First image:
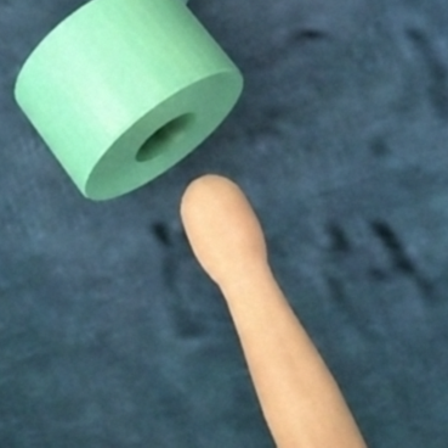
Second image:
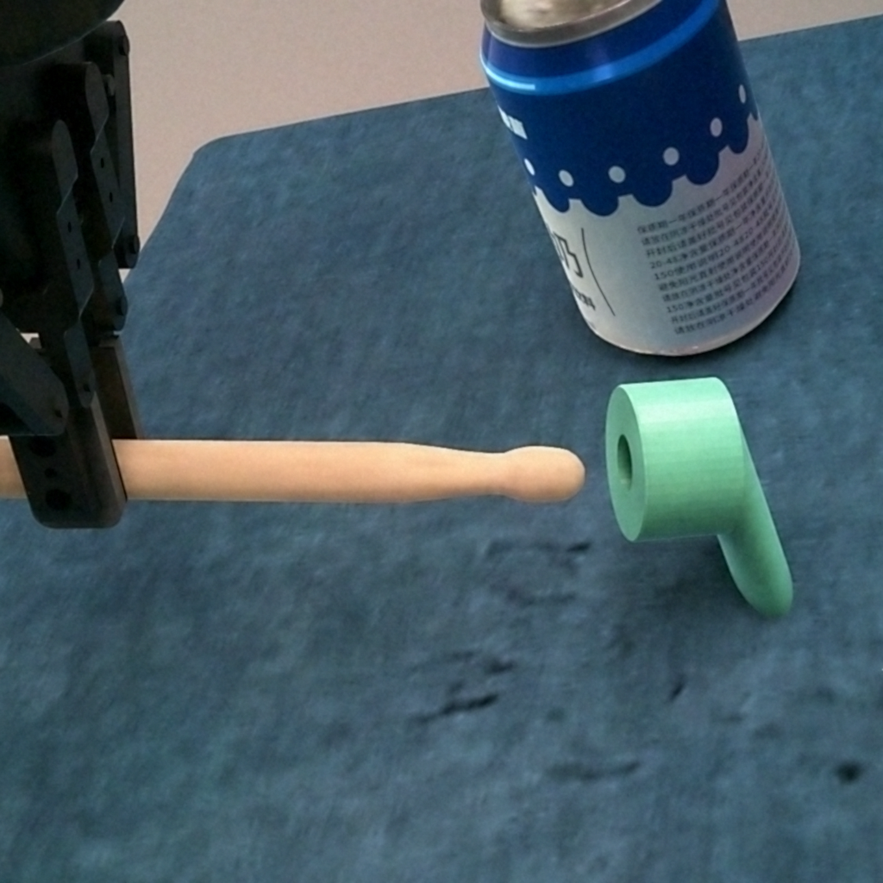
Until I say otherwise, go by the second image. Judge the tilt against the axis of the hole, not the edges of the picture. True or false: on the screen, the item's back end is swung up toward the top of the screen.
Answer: True

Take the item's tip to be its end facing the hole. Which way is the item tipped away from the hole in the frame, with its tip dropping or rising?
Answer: dropping

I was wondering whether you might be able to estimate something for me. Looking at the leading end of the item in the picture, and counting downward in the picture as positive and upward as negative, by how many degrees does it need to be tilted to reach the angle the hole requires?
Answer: -5.7°

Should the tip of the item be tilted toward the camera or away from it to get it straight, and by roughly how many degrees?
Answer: Away from the camera, 15.1°

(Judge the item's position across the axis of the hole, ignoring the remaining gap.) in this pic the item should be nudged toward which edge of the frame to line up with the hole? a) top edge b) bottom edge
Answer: a

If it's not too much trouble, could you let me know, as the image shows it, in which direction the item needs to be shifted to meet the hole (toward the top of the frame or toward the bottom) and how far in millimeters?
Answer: Toward the top of the frame, 2 mm

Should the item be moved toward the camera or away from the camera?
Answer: toward the camera

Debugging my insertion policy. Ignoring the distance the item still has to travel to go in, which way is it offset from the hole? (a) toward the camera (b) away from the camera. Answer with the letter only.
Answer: b
